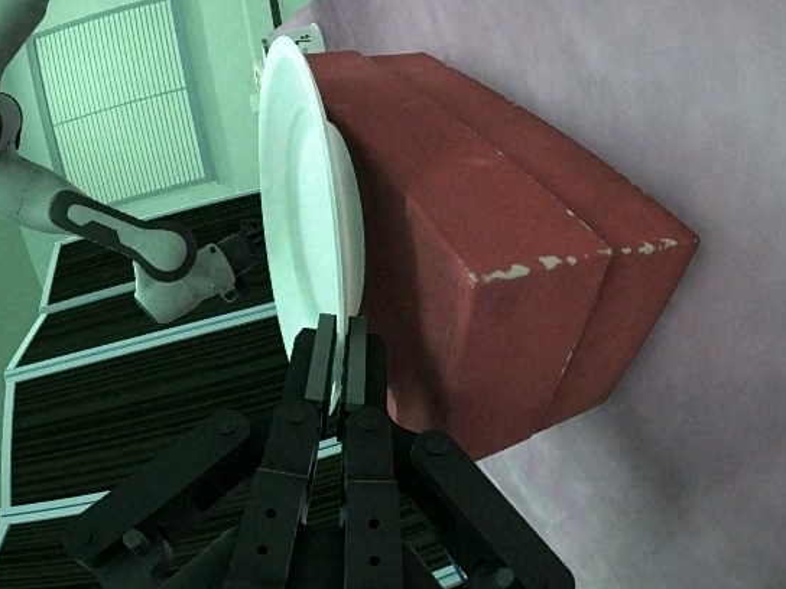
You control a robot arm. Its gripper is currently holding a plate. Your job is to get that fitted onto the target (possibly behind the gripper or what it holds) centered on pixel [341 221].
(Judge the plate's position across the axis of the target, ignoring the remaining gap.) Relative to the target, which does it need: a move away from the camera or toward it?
away

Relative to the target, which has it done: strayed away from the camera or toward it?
toward

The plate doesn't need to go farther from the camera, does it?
Yes, it does.

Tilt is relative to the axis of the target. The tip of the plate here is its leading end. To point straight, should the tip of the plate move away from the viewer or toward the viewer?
toward

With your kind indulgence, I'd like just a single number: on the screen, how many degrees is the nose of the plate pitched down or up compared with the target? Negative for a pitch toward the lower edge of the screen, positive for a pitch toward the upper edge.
-6.6°

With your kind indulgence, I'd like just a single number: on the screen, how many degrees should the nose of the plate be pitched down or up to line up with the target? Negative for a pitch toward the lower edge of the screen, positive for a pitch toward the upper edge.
+6.6°

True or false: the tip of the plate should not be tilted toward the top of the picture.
False
